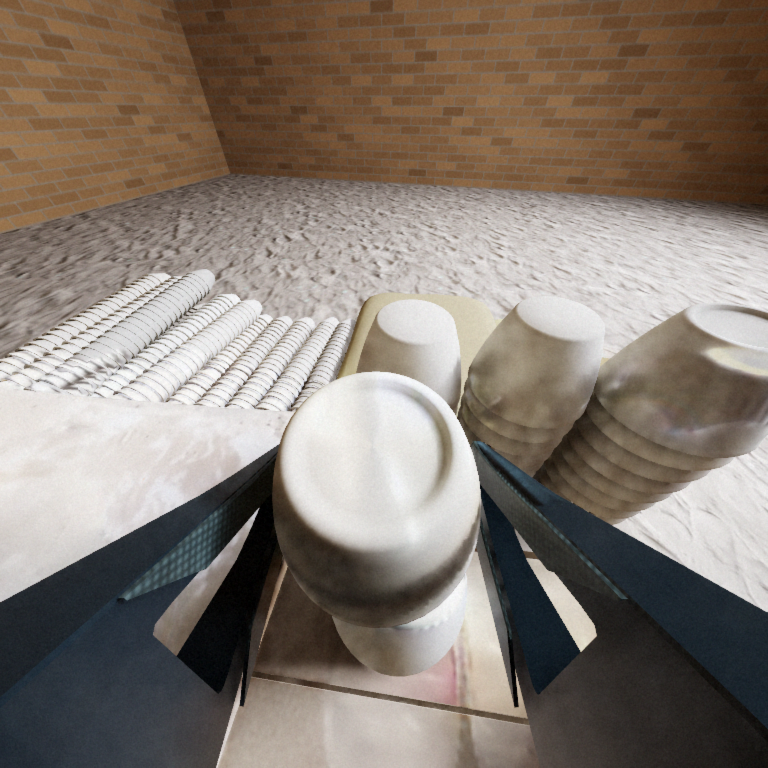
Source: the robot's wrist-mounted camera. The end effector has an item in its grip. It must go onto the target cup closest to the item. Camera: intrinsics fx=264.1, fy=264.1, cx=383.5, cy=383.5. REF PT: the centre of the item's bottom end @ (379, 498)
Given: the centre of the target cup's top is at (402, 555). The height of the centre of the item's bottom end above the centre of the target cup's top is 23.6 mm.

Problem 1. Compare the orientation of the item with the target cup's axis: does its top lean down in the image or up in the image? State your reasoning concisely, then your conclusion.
Leading end at (379, 498)
30 mm back along its center line: (375, 469)
If it were straight, that would be at (378, 457)
The difference has a component of 11.5 px down in the image
At about 3.42 px/mm, that's 11.5 / 3.42 = 3.4 mm
Its top leans asin(3.4 / 30) = 7° that way, so its leading end points up in the image
So: down
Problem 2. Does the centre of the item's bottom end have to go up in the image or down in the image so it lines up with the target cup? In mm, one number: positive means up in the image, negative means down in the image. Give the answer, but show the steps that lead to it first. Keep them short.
Leading end at (379, 498), target cup at (402, 555)
Gap along the axis ≈ 23.6 mm
Pushed straight on, it lands at (379, 519)
Its miss has a component of 35.8 px up in the image
Scale that way ≈ 2.76 px/mm
Offset = 35.8 / 2.76 = 13.0 mm
So: -13.0
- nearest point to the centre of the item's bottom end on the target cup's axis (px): (406, 539)
